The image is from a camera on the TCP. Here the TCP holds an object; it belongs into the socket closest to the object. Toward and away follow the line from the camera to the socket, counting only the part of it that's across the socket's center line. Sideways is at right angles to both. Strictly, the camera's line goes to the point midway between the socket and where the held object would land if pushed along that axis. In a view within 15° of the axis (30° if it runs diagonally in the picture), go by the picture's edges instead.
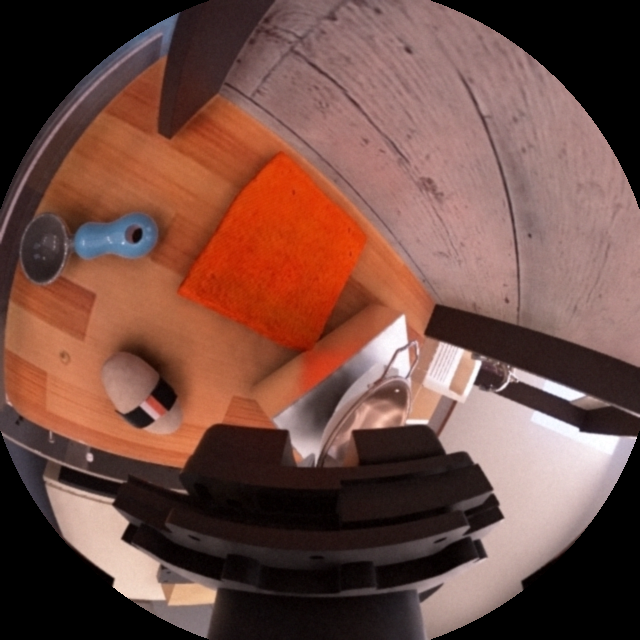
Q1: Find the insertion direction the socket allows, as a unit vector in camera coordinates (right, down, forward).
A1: [-0.58, -0.24, 0.78]

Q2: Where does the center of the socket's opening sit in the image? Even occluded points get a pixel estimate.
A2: [367, 410]

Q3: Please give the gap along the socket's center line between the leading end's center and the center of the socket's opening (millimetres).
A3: 3.8

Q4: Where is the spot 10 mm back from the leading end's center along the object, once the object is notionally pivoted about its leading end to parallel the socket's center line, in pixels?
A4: [352, 429]

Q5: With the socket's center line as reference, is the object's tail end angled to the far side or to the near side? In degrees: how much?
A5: 1.5 deg to the far side

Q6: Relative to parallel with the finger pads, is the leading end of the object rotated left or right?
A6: Left

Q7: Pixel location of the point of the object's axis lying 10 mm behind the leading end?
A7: [352, 428]

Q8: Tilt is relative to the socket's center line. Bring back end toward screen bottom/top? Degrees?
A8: Toward screen bottom, 3.8°

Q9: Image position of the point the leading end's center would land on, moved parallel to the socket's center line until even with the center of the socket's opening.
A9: [340, 420]

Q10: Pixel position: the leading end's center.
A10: [343, 422]

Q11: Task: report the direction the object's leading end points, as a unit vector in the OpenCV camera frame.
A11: [-0.63, -0.21, 0.75]

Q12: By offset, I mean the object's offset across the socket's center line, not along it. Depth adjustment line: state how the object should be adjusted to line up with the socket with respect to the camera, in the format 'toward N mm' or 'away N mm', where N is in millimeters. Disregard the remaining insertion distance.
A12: away 24.8 mm
